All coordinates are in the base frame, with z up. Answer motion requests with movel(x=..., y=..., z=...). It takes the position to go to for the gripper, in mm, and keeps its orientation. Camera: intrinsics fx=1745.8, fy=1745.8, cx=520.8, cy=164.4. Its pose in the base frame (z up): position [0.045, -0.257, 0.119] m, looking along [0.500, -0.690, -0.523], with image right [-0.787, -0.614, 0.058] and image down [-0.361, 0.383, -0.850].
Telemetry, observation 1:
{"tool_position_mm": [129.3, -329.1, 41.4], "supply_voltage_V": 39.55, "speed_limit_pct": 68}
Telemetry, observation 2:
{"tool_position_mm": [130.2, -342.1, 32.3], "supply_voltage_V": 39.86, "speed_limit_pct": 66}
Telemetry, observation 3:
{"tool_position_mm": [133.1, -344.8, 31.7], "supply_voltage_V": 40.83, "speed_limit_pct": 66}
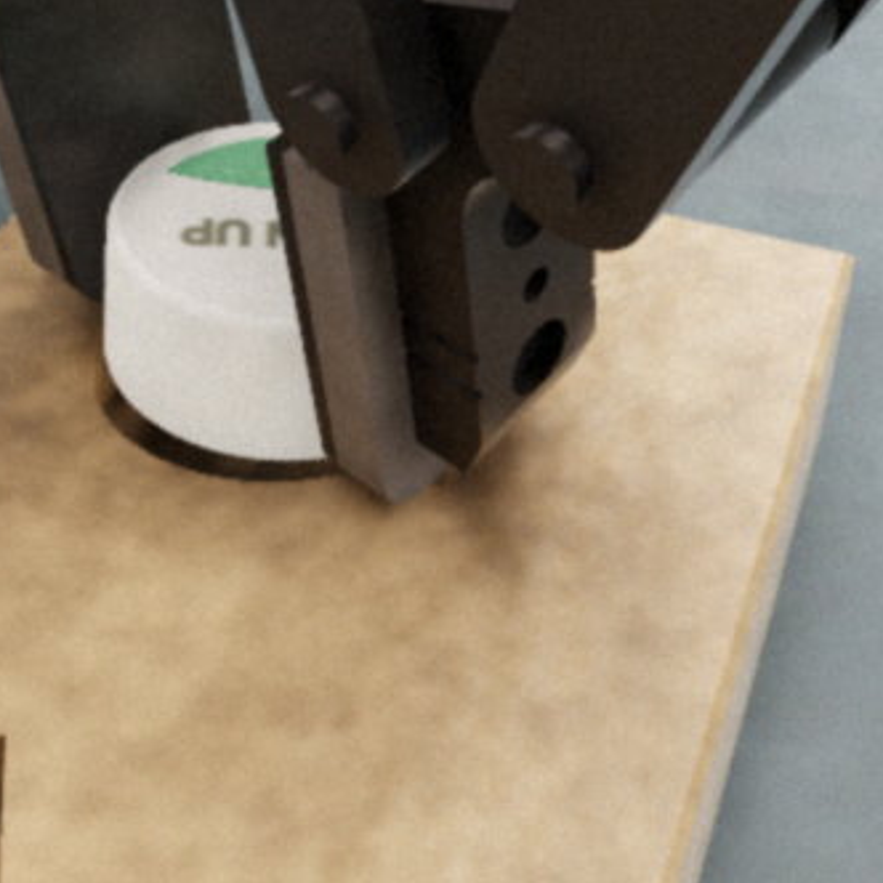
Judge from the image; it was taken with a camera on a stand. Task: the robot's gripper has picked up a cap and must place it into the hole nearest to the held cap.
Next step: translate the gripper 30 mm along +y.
movel(x=133.1, y=-314.8, z=31.7)
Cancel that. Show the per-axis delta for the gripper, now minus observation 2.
[2.9, -2.7, -0.6]
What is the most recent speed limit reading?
66%
